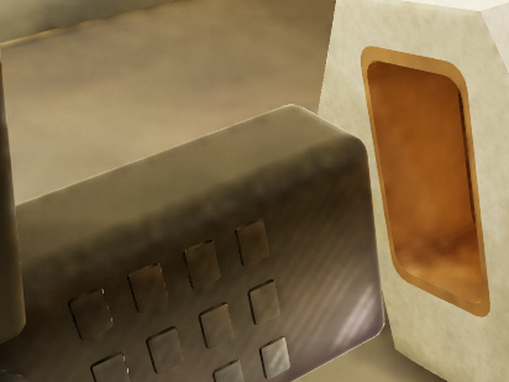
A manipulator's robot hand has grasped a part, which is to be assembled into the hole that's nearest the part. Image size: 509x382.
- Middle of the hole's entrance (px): (425, 183)
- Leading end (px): (346, 217)
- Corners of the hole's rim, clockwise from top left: (364, 57), (460, 78), (485, 309), (397, 267)
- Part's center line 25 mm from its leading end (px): (238, 266)
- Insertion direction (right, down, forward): [0.76, -0.38, 0.53]
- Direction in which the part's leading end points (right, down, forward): [0.77, -0.40, 0.50]
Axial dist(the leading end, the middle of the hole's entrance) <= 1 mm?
No
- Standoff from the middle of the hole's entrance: 20.1 mm
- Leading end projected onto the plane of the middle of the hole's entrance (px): (421, 184)
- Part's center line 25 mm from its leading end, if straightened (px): (239, 264)
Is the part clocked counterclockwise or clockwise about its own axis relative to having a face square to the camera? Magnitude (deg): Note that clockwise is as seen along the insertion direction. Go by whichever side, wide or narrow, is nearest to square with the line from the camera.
36° clockwise
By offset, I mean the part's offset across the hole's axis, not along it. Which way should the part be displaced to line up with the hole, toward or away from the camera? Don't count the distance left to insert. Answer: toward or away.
toward
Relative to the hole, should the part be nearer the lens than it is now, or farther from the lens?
Nearer
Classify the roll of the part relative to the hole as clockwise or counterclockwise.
Clockwise
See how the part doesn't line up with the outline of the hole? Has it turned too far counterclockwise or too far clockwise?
clockwise
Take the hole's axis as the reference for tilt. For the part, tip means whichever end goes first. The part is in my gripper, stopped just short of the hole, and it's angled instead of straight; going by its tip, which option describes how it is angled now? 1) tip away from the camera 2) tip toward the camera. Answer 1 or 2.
2
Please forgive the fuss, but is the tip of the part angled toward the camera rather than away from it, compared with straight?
Yes
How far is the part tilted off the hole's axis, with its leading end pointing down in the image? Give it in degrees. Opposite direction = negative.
-1
